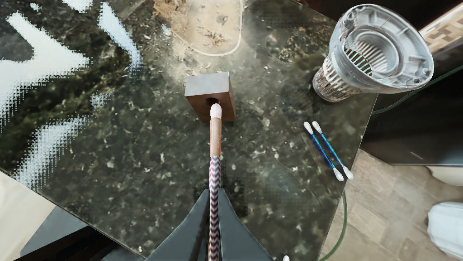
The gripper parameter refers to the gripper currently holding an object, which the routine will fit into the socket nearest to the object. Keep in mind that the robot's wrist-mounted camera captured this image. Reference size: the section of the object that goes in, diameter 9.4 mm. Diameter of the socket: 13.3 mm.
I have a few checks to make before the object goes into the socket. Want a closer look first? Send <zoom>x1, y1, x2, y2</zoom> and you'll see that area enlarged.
<zoom>180, 70, 280, 170</zoom>
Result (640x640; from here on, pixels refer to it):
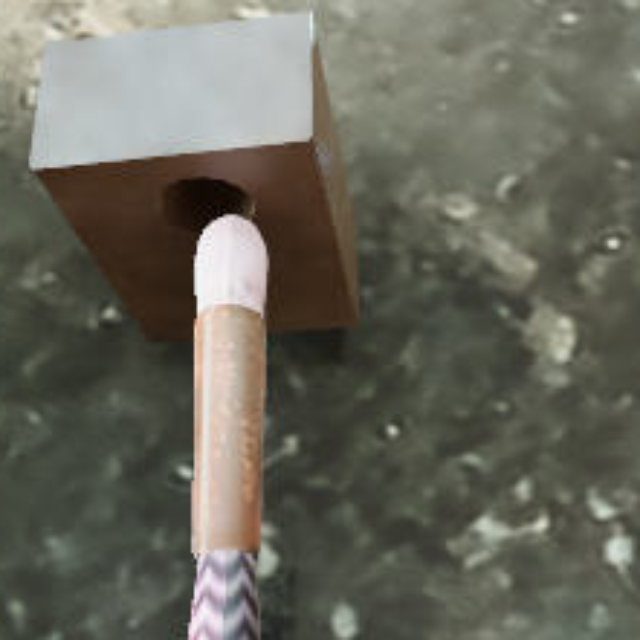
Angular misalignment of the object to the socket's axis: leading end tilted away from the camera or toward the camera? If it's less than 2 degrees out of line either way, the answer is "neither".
neither
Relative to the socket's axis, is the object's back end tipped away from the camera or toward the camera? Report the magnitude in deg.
1 degree toward
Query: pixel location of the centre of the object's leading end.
(232, 219)
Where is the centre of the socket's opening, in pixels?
(205, 207)
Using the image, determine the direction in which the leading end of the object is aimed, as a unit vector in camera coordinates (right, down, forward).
[-0.03, -0.90, 0.43]
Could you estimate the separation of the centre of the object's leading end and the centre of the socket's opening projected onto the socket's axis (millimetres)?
3.2
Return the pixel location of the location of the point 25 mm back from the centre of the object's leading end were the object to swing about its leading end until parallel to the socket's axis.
(227, 389)
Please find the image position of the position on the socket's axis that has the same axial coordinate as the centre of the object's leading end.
(204, 226)
